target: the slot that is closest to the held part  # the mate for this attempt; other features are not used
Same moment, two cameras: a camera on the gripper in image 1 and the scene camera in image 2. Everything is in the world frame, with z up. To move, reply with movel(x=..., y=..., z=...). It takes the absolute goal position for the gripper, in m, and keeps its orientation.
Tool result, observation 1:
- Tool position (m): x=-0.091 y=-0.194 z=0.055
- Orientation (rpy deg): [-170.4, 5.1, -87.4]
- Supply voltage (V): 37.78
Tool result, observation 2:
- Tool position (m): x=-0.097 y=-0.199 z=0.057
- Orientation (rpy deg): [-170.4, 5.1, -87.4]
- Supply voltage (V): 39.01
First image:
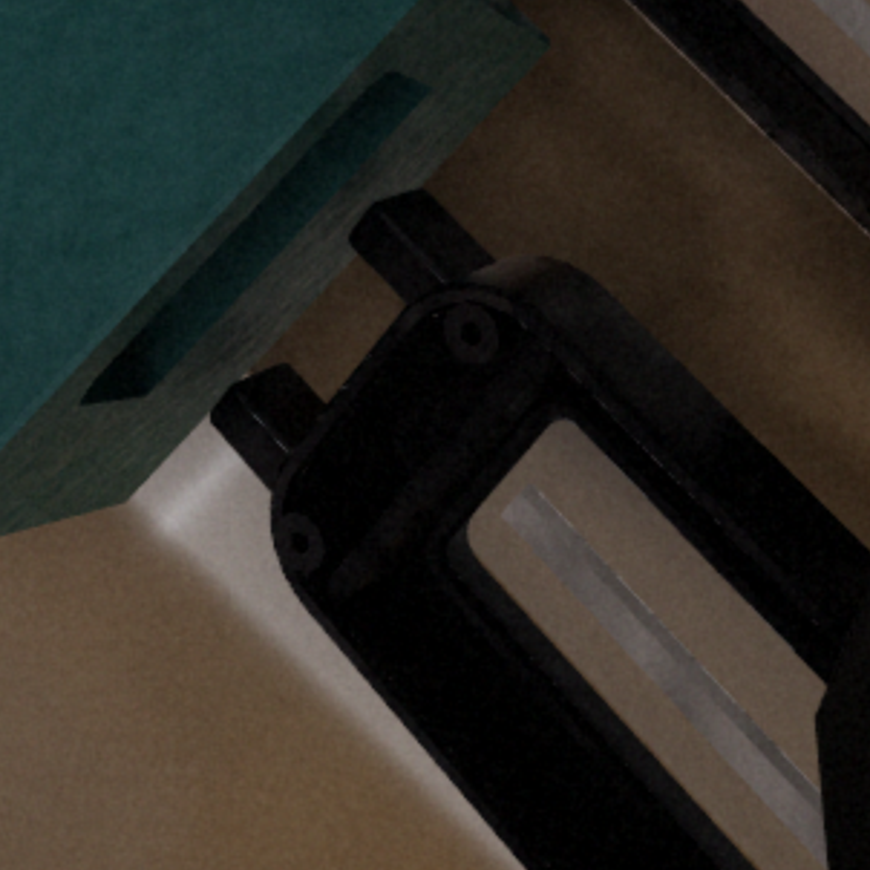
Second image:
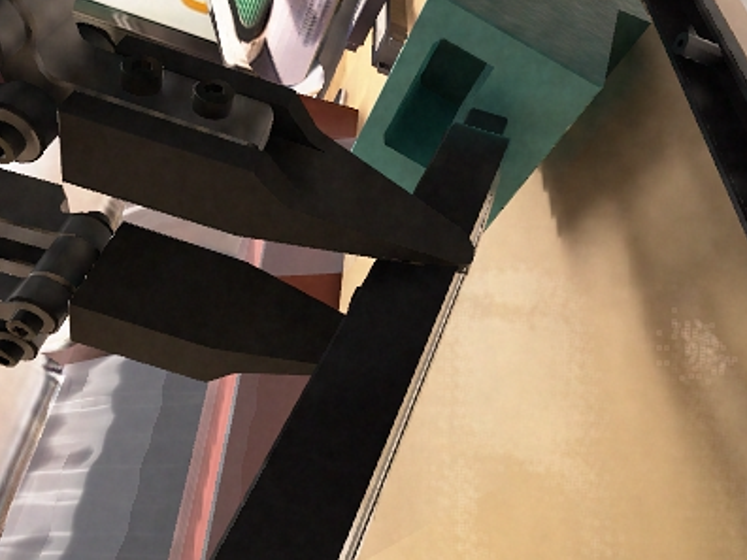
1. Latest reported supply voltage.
39.01 V
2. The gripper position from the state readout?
x=-0.097 y=-0.199 z=0.057
